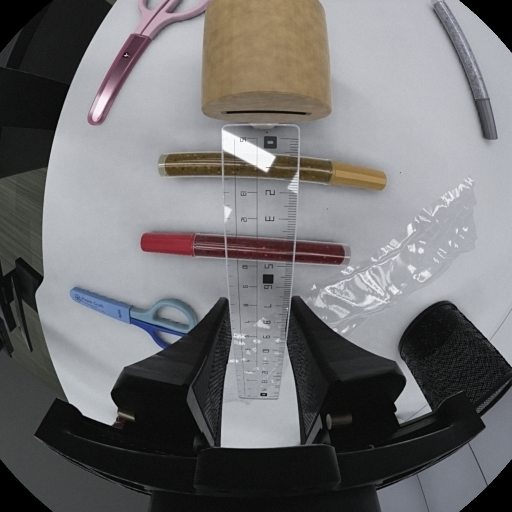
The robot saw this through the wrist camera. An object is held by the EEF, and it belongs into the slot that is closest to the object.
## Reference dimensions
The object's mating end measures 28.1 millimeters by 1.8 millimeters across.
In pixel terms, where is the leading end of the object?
(260, 123)

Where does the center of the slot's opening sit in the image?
(266, 111)

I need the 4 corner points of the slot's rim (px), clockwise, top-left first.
(225, 111), (307, 112), (304, 114), (227, 113)

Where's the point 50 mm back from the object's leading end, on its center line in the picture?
(260, 252)

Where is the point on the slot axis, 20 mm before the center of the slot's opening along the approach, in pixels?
(266, 160)

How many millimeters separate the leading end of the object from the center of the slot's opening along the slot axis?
6 mm

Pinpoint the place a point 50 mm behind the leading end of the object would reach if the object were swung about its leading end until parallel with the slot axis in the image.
(260, 253)

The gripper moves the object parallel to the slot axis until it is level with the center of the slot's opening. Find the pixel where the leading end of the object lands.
(260, 107)

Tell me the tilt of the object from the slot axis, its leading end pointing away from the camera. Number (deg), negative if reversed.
-0.9

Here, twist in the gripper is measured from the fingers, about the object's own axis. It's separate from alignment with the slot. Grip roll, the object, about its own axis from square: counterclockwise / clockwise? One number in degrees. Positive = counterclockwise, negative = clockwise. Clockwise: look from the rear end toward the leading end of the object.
+2.9

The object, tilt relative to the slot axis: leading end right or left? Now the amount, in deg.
Right, 0.3°

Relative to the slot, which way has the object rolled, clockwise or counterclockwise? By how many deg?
Counterclockwise, 2.5°

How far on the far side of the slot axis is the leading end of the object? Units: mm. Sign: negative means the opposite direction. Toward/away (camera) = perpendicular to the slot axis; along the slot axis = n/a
-7
